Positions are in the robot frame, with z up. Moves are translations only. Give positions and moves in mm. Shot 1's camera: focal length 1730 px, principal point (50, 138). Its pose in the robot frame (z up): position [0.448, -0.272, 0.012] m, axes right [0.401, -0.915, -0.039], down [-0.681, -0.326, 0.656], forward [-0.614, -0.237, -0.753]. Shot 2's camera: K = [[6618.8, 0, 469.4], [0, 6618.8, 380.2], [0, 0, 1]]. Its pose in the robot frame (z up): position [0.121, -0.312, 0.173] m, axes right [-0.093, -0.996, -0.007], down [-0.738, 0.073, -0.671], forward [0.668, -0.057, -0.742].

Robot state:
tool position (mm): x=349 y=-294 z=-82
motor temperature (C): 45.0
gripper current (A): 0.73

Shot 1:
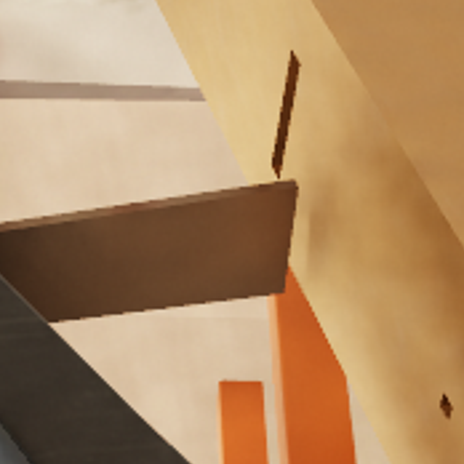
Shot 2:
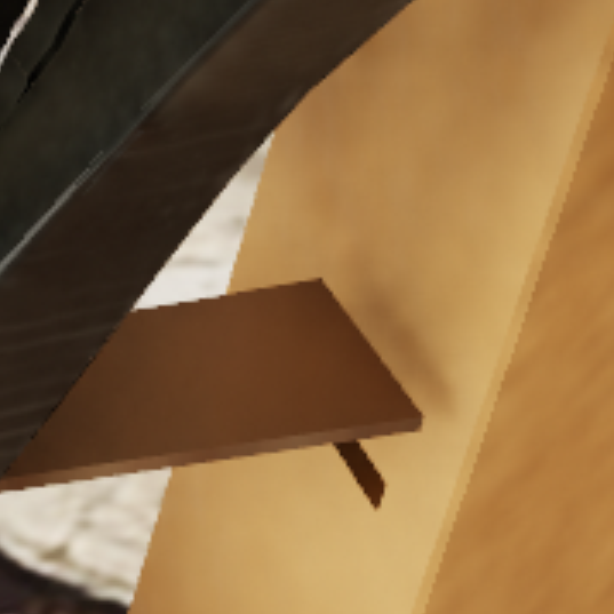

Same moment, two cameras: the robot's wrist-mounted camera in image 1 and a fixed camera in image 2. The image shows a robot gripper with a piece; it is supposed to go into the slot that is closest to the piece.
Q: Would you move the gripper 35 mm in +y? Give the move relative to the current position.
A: x=0 y=35 z=0

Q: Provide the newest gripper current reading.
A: 0.73 A

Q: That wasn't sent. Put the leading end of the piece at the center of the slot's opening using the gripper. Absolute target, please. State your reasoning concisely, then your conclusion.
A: Now at x=349 y=-294 z=-82
Move by x=4 y=2 z=-10
x: 349 + 4 = 353
y: -294 + 2 = -292
z: -82 - 10 = -92
=> x=353 y=-292 z=-92
